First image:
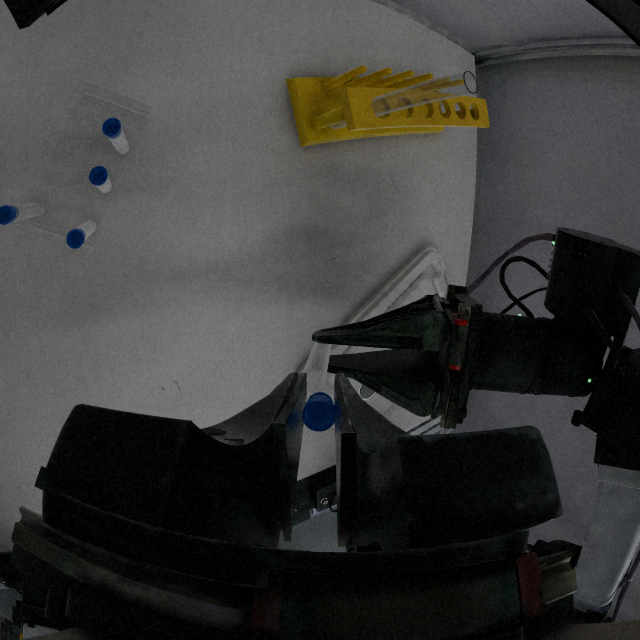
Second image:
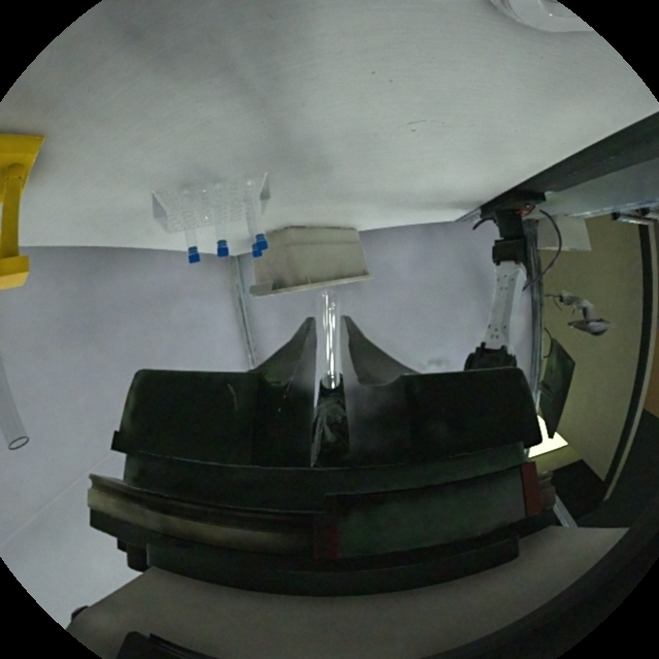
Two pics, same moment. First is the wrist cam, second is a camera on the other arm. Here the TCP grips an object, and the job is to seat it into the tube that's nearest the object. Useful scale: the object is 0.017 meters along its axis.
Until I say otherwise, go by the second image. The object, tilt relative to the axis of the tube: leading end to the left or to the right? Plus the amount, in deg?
8 degrees right
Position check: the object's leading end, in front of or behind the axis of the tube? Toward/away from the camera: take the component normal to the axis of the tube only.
In front
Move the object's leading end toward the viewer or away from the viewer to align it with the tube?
Away
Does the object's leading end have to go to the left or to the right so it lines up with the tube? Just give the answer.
Left
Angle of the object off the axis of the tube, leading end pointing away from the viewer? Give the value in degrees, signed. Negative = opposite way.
3
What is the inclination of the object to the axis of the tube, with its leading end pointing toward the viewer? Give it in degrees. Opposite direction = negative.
-3
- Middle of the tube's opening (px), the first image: (312, 381)
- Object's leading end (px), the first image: (320, 402)
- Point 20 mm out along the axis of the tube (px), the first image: (307, 399)
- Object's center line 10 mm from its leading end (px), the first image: (319, 410)
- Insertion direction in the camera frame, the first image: [0.08, -0.20, 0.98]
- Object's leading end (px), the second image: (336, 398)
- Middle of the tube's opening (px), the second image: (330, 381)
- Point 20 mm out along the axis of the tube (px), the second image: (331, 395)
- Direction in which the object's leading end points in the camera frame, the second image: [0.12, -0.71, -0.69]
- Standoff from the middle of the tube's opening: 15.6 mm
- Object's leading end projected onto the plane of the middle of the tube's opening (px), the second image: (336, 387)
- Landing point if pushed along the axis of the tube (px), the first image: (323, 388)
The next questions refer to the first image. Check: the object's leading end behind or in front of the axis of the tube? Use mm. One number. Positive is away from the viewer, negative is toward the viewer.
2.6
